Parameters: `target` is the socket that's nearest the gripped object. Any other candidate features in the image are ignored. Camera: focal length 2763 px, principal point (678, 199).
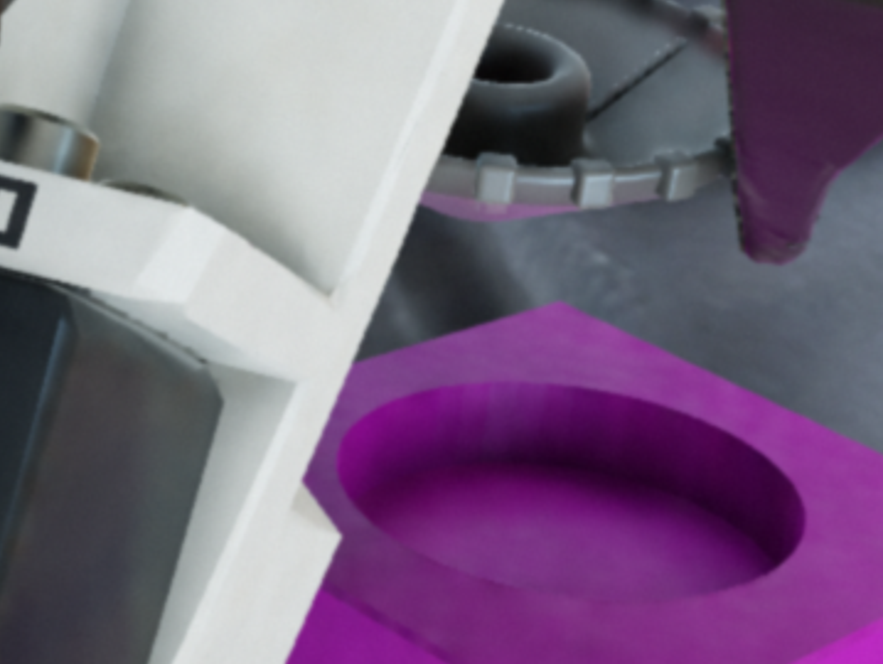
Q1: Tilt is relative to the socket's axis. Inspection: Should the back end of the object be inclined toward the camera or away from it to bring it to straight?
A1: The back end should be inclined 4° away from the camera.
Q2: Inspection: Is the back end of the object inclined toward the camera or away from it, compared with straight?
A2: The back end is inclined 4° toward the camera.
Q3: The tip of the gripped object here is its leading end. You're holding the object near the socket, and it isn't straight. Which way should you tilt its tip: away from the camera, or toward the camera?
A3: toward
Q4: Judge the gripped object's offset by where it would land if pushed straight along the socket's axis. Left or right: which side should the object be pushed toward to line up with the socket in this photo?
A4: right
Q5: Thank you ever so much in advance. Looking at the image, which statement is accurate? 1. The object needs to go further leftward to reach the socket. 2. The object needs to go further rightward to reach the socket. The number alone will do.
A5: 2
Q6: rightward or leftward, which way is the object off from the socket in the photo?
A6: leftward
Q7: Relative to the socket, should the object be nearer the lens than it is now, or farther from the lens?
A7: Nearer
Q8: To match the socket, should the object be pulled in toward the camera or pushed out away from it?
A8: Pulled in
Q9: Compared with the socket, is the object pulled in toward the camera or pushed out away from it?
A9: Pushed out
